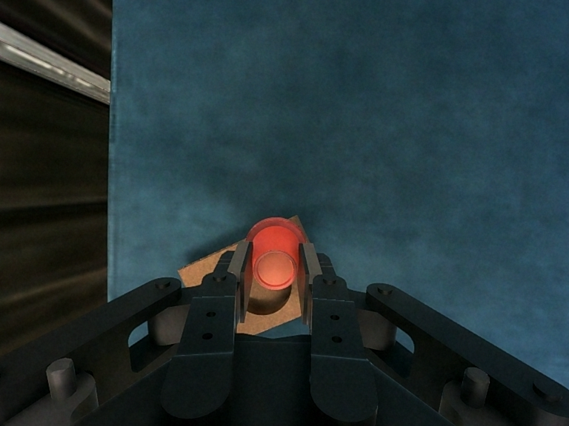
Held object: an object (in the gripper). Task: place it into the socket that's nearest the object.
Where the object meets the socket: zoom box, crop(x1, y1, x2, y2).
crop(170, 160, 420, 410)
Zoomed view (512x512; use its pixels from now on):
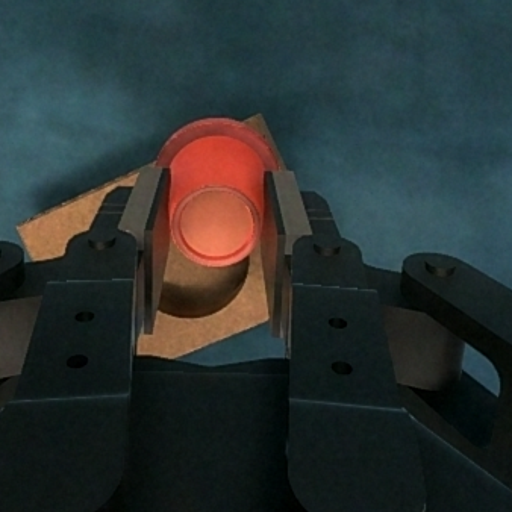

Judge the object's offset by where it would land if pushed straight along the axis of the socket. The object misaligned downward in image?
No

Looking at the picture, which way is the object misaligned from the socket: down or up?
Up

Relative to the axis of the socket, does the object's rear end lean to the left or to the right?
right

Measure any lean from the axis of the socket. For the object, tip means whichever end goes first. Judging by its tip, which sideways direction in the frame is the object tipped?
Left

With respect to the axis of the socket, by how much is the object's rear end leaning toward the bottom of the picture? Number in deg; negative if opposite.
10.7

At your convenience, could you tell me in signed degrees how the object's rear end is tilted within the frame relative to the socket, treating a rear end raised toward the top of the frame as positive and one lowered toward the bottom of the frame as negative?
-10.7°

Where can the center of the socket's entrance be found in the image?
(186, 256)

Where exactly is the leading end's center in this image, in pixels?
(217, 177)

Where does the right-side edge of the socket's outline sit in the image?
(249, 258)

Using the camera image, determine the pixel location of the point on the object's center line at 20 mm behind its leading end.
(216, 207)

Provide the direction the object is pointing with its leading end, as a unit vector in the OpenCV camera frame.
[-0.02, -0.25, 0.97]

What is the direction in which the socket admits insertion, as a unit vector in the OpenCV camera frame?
[0.12, -0.07, 0.99]

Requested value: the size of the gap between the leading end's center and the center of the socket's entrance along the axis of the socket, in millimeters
6.3

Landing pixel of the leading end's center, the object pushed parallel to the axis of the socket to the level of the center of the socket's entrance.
(220, 173)
